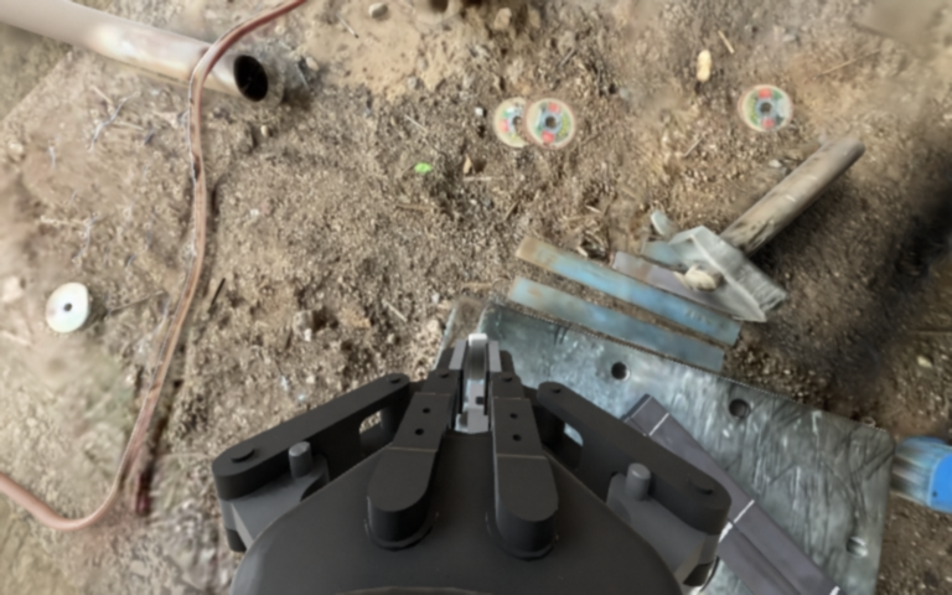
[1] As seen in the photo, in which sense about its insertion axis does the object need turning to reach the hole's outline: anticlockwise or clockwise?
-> clockwise

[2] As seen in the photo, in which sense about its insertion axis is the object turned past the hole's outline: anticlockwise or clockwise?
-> anticlockwise

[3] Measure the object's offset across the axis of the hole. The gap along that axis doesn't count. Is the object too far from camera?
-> No

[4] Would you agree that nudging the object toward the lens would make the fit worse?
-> Yes

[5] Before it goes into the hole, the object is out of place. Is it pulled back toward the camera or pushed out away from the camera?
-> Pulled back

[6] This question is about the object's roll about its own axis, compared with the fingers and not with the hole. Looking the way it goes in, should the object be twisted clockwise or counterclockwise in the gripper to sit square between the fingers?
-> It should be twisted clockwise in the gripper.

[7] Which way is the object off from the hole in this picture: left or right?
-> left

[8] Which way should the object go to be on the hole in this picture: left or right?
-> right
